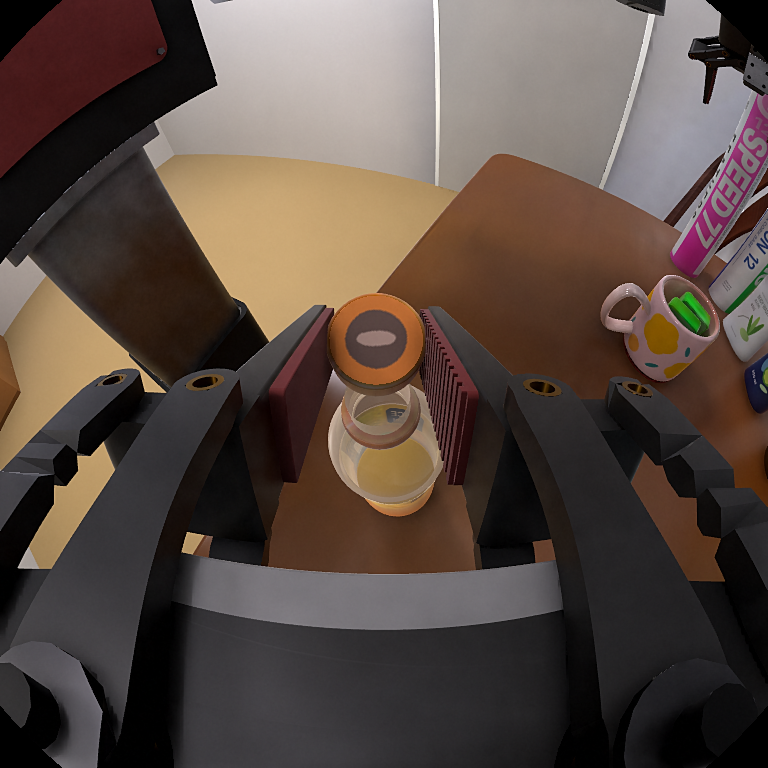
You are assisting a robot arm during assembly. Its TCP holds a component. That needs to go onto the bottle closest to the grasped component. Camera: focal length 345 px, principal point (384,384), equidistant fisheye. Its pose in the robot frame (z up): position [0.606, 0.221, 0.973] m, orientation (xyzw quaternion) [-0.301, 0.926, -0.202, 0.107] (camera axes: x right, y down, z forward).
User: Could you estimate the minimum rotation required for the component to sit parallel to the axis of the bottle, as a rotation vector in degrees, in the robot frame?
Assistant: [10, 14, 0]

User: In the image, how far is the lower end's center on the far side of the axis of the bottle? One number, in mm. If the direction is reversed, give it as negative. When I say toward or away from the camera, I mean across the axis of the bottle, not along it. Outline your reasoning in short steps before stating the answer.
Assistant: Lower end at (376,350), bottle at (379,405)
Gap along the axis ≈ 32.6 mm
Pushed straight on, it lands at (383,389)
Its miss has a component of 14.7 px further from the camera
Scale that way ≈ 2.14 px/mm
Offset = 14.7 / 2.14 = 6.9 mm
So: 6.9

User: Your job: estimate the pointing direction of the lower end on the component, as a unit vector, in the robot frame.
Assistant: [0.24, -0.17, -0.96]

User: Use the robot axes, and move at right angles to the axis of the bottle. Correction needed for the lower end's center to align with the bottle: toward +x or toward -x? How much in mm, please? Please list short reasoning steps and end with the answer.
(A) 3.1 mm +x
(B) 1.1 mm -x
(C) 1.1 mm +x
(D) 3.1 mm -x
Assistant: Move to the right ≈ -3.0 mm, along [-0.67, -0.74, 0.00]
Move further from the camera ≈ -6.9 mm, along [0.74, -0.67, 0.00]
x: -3.0 × -0.67 + -6.9 × 0.74 = -3.1 mm
So: D

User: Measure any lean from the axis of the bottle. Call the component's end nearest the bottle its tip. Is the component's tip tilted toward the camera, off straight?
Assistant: No.

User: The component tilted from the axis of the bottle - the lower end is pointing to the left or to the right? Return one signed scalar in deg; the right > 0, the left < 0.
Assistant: -2

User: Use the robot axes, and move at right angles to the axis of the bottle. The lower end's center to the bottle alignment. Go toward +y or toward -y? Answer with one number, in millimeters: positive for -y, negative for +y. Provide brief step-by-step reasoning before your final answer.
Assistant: Move to the right ≈ -3.0 mm, along [-0.67, -0.74, 0.00]
Move further from the camera ≈ -6.9 mm, along [0.74, -0.67, 0.00]
y: -3.0 × -0.74 + -6.9 × -0.67 = 6.8 mm
So: -6.8

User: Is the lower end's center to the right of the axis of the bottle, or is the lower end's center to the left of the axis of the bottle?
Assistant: Right

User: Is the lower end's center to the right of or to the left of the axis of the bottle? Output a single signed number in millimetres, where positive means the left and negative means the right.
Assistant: -3.0

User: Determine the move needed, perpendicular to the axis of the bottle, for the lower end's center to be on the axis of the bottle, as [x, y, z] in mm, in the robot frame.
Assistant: [-3.1, 6.8, 0.0]

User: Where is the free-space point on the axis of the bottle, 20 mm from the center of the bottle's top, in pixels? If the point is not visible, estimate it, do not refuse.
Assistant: (374,385)

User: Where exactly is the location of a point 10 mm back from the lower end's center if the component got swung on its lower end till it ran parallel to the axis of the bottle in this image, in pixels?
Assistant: (373,334)

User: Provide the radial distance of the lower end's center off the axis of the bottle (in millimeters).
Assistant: 7.5 mm
